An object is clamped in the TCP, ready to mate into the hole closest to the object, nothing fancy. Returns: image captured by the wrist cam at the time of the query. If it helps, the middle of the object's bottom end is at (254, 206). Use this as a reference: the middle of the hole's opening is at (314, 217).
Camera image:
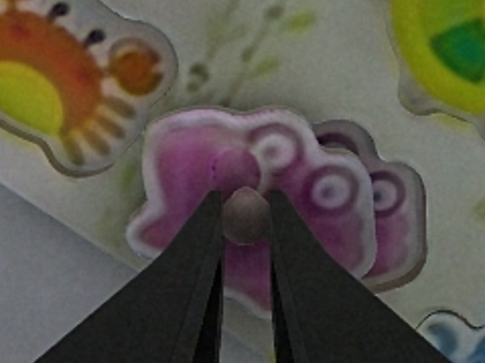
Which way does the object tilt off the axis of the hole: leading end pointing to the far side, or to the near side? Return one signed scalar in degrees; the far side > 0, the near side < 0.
0

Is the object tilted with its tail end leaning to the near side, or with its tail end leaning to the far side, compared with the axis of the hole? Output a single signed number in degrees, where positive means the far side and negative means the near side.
0

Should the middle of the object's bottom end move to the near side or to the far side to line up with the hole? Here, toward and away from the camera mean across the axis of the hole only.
Far side

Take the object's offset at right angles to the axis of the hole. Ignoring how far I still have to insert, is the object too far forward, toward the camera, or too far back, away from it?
It's too far forward.

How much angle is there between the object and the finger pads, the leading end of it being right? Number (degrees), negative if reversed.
-1

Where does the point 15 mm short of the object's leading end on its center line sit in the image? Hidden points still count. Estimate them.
(256, 240)

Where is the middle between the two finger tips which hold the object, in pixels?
(246, 210)

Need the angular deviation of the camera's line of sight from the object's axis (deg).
29 deg

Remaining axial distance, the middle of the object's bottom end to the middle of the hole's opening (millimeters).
3.4 mm

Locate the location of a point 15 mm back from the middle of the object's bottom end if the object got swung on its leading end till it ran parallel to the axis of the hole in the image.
(255, 240)

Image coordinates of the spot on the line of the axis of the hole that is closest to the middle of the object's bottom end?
(316, 224)

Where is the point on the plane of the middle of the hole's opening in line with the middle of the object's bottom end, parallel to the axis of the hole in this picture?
(253, 199)
